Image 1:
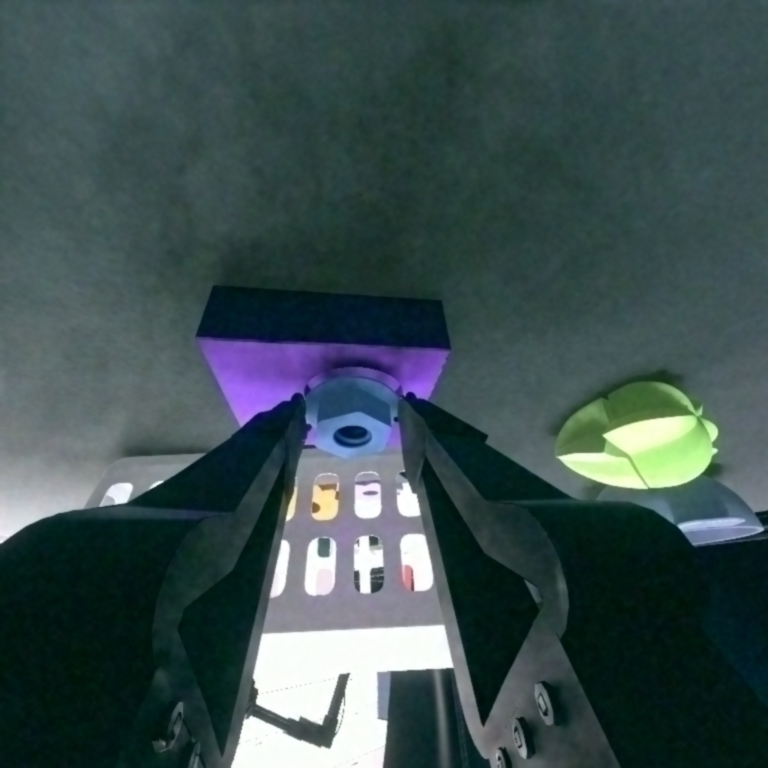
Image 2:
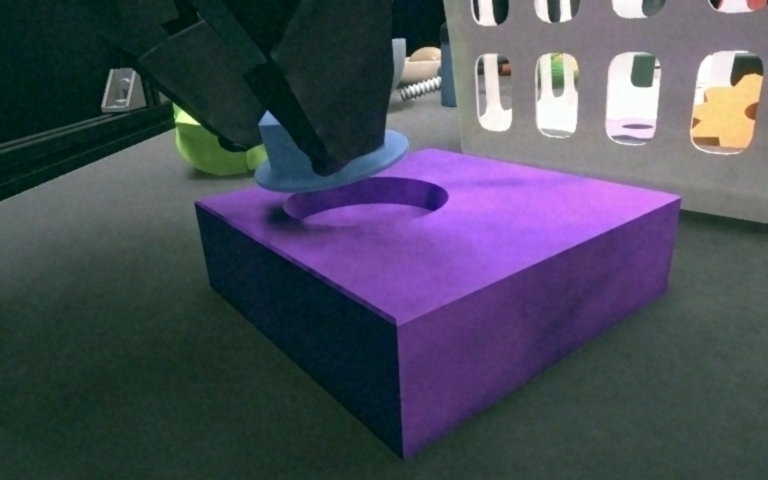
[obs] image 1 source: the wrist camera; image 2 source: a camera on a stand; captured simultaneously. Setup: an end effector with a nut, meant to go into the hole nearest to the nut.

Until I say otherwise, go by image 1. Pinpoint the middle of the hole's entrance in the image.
[354, 396]
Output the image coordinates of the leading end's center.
[352, 408]
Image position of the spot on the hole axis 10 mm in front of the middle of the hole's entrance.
[354, 418]
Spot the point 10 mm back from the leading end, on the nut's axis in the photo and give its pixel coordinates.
[352, 431]
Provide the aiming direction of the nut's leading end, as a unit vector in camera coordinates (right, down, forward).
[-0.06, -0.72, 0.69]
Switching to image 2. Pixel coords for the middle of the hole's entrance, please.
[366, 198]
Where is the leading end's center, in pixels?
[332, 161]
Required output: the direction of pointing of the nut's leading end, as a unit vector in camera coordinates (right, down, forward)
[0.19, 0.87, 0.46]
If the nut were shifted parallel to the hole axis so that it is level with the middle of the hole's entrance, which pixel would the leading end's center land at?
[336, 207]
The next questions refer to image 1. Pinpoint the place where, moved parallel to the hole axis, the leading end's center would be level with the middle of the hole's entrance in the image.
[352, 383]
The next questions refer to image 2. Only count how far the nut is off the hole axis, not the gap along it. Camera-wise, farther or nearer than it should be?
Nearer
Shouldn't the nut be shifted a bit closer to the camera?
No
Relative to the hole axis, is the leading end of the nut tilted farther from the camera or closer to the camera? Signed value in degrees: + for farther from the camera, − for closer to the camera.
6
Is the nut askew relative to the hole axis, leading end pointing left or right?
Right
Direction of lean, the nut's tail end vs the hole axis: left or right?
Left
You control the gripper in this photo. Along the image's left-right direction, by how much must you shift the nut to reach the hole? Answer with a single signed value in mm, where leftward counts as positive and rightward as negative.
-7 mm
